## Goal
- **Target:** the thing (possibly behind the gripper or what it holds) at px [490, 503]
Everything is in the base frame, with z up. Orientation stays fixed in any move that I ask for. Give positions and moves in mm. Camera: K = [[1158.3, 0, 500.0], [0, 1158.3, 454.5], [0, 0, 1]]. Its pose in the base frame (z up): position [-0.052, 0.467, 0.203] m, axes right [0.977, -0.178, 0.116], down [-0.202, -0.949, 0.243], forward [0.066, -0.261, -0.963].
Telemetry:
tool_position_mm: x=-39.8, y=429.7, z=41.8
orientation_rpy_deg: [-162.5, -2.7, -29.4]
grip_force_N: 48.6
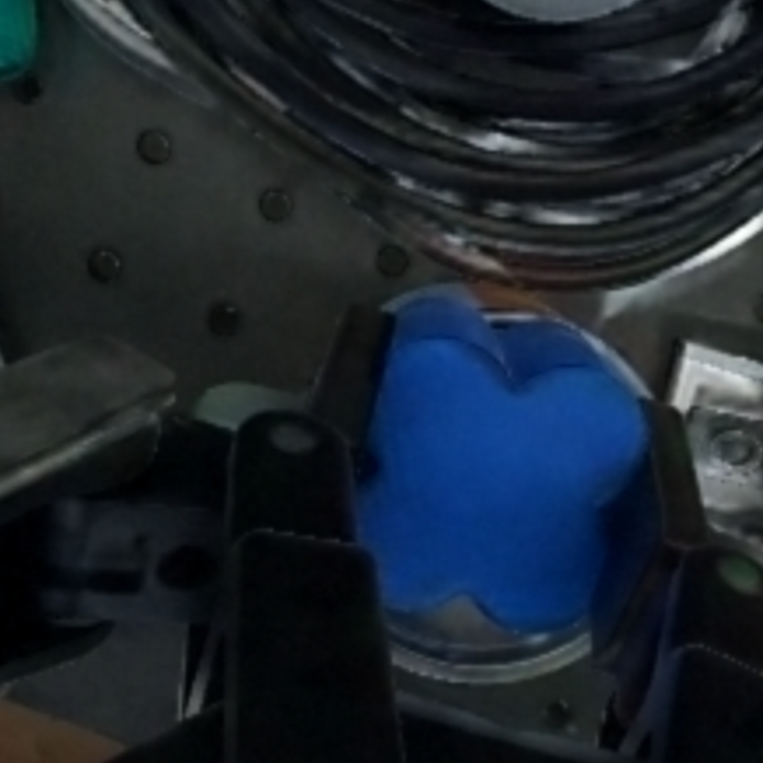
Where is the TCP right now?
x=-39.8, y=429.7, z=41.8
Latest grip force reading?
48.6 N
